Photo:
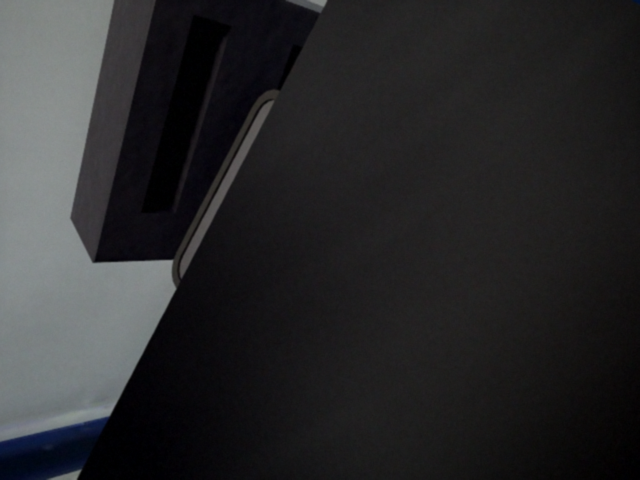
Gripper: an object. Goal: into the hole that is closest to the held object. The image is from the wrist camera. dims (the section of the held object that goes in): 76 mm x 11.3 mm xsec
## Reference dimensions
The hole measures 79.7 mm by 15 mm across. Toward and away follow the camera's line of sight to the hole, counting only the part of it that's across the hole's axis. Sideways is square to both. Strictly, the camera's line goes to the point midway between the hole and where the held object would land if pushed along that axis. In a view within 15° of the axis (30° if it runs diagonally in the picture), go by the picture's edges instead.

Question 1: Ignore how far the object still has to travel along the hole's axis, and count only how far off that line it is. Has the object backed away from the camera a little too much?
Yes
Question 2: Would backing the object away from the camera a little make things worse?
Yes
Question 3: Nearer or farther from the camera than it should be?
farther
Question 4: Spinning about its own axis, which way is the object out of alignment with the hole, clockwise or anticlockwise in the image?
It's out clockwise.
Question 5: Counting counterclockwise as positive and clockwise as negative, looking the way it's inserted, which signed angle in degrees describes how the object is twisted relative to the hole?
-14°
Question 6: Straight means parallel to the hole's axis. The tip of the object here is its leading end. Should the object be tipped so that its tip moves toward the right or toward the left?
Its tip should move toward the right.
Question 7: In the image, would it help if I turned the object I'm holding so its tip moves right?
Yes
